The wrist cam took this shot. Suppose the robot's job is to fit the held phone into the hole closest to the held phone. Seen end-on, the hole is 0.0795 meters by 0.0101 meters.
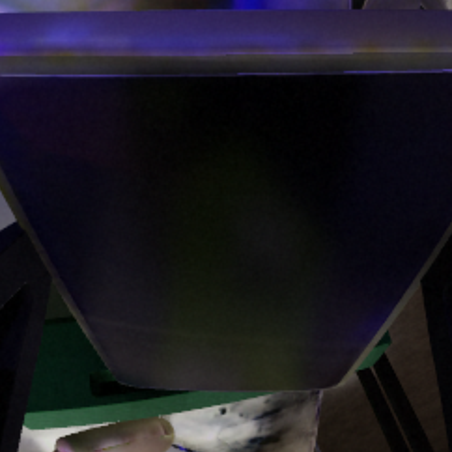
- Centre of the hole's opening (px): (198, 368)
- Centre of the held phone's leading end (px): (230, 380)
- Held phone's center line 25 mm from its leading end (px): (231, 362)
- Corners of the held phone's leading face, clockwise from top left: (133, 364), (327, 367), (328, 391), (131, 387)
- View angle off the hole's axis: 15.0°

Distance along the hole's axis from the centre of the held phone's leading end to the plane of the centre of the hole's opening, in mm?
Unclear at this size: probably 0 to 13 mm. A closer look would help.
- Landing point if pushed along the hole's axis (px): (230, 380)
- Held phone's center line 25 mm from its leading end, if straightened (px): (230, 362)

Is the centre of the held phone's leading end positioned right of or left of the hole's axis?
Right

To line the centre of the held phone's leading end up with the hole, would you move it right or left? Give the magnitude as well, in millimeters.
11 mm left

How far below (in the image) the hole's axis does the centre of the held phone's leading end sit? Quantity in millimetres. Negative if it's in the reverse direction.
+5

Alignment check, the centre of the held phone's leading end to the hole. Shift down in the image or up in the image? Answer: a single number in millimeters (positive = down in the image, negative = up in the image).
-5

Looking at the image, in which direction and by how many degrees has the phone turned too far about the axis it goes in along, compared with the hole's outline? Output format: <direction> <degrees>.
clockwise 13.6

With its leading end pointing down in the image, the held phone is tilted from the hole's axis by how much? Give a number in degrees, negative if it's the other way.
+0.5

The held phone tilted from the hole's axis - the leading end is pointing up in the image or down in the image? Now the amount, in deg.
0.5° down
